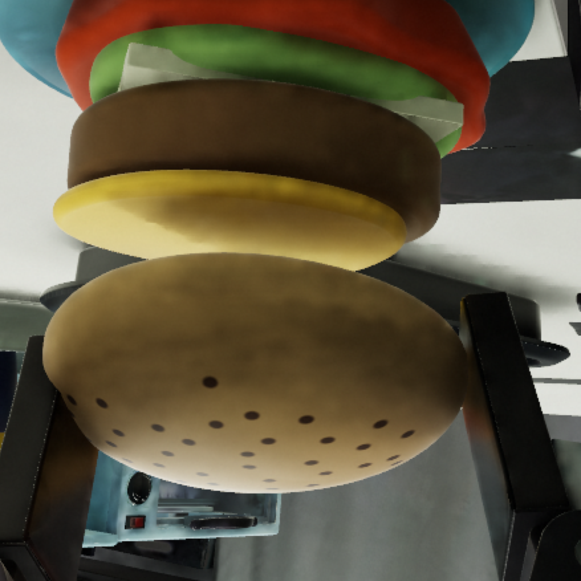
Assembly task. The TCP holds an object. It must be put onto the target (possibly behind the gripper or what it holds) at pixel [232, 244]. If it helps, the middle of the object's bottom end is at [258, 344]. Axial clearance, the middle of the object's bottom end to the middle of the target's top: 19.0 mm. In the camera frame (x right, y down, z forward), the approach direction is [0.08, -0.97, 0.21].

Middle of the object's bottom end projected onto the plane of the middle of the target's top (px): [267, 235]
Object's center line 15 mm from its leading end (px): [252, 429]
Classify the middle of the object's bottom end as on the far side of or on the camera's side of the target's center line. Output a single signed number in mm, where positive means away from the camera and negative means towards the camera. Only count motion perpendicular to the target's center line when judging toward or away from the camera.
-10
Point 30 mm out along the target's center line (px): [217, 409]
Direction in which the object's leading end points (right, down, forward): [0.06, -0.85, 0.52]
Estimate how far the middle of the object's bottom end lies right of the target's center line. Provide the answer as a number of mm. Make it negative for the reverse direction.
+6
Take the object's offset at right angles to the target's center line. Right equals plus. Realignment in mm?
-6 mm
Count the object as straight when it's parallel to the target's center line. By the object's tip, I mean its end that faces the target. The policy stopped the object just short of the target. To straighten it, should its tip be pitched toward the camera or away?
Its tip should be pitched toward the camera.
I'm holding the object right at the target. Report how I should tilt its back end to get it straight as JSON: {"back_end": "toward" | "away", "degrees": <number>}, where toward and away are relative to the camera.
{"back_end": "away", "degrees": 19}
